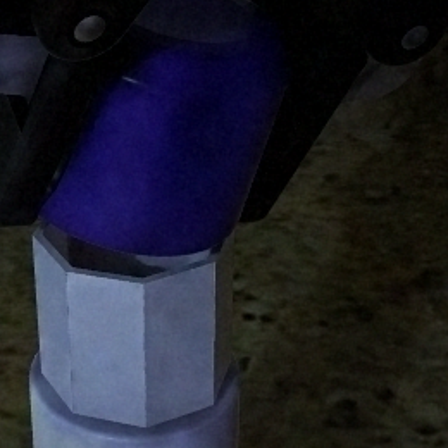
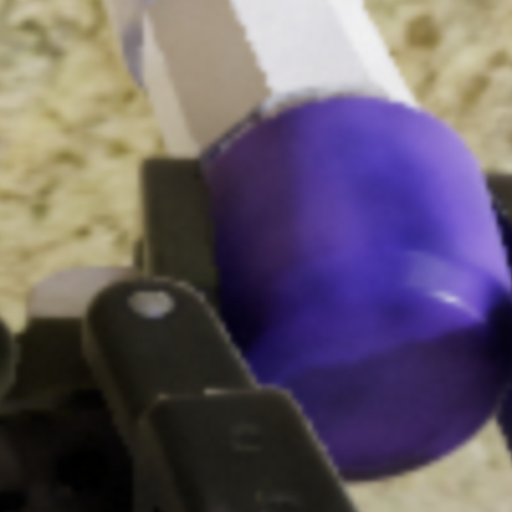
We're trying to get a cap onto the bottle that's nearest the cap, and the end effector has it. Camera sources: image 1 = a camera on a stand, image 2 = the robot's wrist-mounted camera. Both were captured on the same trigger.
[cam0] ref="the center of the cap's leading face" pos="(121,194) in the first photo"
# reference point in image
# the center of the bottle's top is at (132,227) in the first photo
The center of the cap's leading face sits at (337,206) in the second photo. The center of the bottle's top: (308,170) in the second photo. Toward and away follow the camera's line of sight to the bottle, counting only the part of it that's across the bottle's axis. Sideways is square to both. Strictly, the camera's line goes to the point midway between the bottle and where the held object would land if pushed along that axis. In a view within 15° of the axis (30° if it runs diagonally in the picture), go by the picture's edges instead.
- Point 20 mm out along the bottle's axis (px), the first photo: (130,113)
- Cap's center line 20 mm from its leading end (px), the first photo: (153,79)
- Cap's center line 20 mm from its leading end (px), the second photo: (358,326)
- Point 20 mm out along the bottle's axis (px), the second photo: (361,294)
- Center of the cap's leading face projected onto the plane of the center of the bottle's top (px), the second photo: (320,169)
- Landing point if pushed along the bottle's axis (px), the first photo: (122,230)
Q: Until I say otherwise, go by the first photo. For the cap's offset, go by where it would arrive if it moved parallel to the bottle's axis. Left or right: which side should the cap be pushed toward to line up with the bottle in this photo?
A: right
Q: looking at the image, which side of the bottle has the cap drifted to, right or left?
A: left
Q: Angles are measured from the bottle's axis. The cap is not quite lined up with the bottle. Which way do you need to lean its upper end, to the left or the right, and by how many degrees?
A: To the left, 14°
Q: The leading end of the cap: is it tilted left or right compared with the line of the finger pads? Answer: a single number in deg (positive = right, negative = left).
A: 1
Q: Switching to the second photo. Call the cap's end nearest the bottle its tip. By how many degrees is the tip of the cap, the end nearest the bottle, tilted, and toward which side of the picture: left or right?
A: 9° to the right
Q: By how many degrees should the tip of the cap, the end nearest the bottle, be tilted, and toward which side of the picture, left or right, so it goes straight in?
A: 9° to the left
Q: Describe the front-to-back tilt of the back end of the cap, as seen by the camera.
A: Leaning toward the camera
